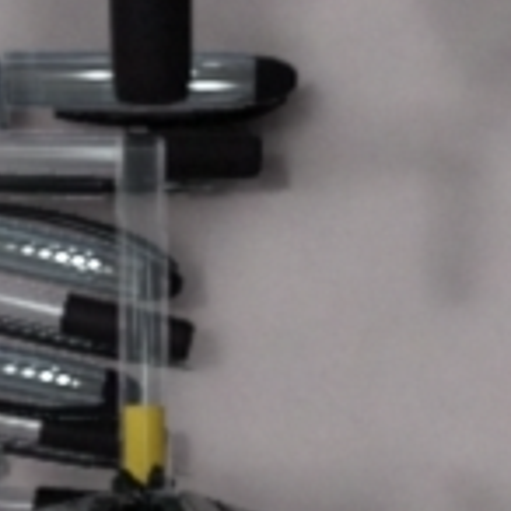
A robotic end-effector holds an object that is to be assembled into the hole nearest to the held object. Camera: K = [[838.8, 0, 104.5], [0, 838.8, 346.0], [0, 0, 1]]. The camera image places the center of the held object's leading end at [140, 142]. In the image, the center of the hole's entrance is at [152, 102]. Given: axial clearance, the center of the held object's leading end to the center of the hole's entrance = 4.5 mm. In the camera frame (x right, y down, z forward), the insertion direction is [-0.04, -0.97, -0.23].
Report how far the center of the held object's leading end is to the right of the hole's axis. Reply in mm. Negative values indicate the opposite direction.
-2
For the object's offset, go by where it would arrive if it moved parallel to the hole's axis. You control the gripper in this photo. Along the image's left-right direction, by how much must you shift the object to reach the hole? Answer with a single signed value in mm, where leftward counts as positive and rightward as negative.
-2 mm
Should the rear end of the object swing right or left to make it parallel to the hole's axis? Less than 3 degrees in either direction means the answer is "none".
none
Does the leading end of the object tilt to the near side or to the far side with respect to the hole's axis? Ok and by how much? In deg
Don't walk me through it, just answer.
18 degrees to the far side
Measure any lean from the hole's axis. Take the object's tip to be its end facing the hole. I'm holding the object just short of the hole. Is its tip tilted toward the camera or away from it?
Away from the camera.
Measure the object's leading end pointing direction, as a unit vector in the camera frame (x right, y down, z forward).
[-0.01, -1.00, 0.07]
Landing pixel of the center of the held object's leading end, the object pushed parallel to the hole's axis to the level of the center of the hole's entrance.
[138, 103]
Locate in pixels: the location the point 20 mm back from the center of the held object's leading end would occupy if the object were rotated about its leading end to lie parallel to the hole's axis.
[146, 309]
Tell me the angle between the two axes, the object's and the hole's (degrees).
18
